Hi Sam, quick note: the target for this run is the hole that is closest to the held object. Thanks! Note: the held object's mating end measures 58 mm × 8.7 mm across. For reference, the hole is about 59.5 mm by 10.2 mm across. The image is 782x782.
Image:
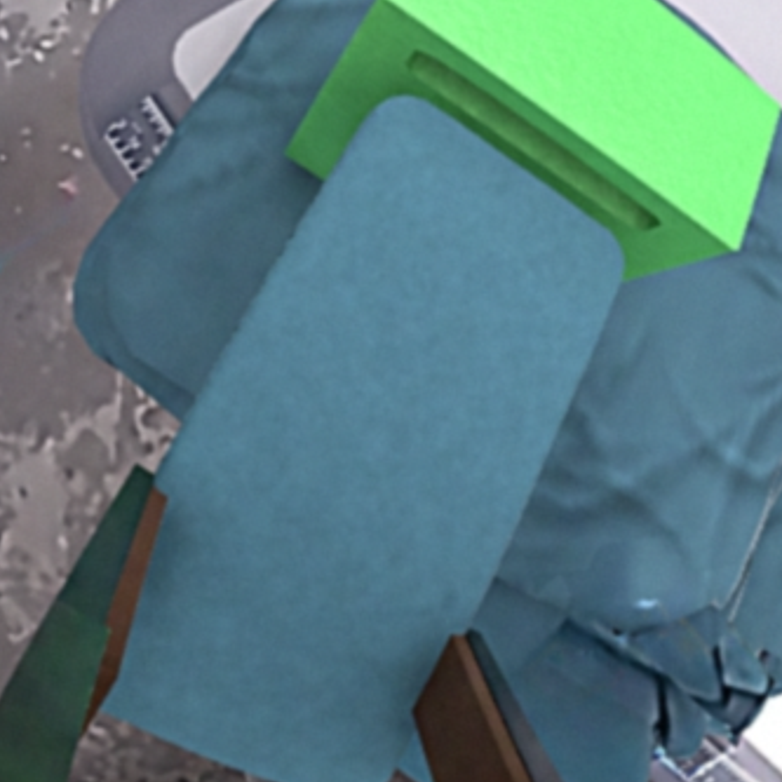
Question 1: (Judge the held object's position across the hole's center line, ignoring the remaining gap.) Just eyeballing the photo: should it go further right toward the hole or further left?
It should go further right.

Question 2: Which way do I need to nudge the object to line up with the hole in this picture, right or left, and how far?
Right, 1.9 mm

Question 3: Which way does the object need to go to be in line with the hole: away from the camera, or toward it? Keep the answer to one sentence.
It needs to go toward the camera.

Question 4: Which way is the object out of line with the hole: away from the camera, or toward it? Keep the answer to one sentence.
It is out of line away from the camera.

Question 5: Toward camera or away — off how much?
2.1 mm away from the camera.
